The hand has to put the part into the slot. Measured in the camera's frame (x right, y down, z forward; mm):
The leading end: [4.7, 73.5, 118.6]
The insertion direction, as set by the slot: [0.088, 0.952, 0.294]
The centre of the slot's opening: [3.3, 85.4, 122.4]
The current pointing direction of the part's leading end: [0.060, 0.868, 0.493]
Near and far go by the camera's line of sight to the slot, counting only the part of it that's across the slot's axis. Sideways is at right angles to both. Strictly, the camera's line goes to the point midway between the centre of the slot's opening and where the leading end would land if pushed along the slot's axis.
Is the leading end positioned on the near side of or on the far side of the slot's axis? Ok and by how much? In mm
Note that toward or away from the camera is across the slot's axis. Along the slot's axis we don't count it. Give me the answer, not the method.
0 mm
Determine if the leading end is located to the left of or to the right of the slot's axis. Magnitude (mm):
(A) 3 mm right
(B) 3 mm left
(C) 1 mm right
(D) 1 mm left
A
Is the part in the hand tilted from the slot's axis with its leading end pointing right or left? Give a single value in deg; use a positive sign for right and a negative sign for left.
-1
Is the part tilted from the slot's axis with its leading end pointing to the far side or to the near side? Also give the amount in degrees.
Far side, 13 degrees
